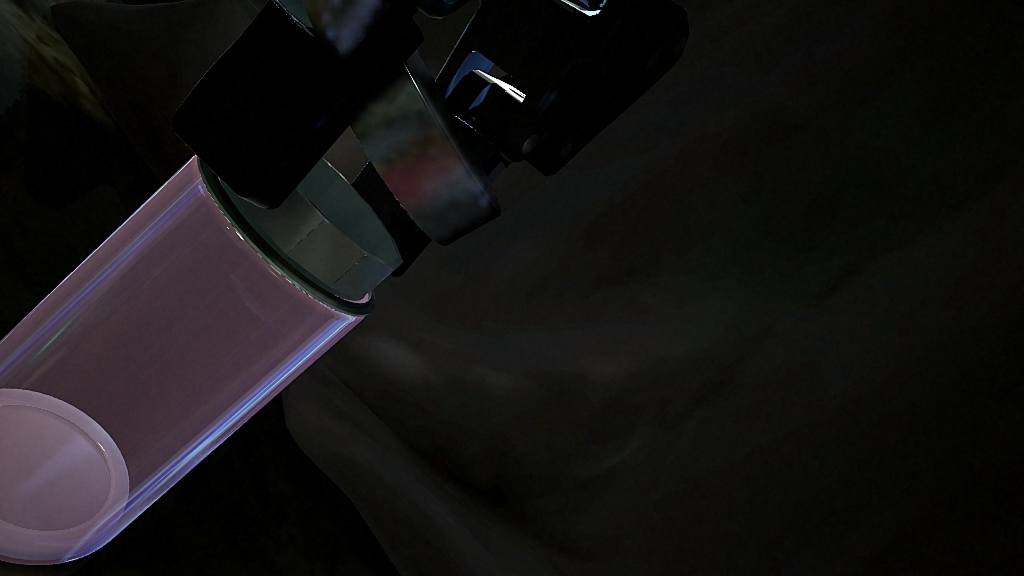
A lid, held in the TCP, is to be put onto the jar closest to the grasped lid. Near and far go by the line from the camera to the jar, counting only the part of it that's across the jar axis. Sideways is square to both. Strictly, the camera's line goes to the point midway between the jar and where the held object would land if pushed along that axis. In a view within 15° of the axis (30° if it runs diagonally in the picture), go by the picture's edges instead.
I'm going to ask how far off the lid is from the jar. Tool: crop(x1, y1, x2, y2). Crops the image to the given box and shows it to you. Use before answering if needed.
crop(150, 0, 570, 420)
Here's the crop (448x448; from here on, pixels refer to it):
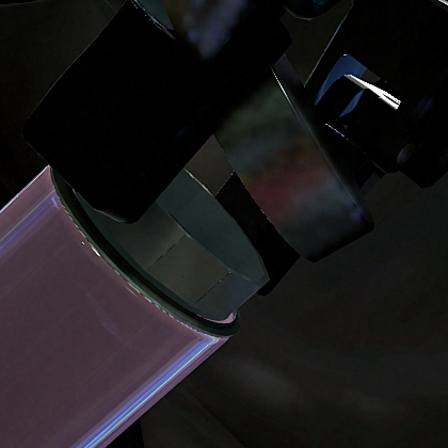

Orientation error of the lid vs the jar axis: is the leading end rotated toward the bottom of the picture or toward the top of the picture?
up

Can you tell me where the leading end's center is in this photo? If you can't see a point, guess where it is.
x=254, y=156

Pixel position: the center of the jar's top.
x=197, y=207

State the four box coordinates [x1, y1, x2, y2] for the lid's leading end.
[177, 41, 317, 263]

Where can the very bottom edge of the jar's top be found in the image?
x=269, y=282

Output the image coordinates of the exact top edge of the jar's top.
x=117, y=125

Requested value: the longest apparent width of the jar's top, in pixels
217 px

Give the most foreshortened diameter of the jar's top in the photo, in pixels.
46 px

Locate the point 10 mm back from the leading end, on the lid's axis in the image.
x=302, y=127

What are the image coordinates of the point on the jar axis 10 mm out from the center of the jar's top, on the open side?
x=237, y=170

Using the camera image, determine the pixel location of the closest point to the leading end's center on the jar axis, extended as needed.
x=254, y=155

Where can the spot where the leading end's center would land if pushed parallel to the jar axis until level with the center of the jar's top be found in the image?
x=197, y=208
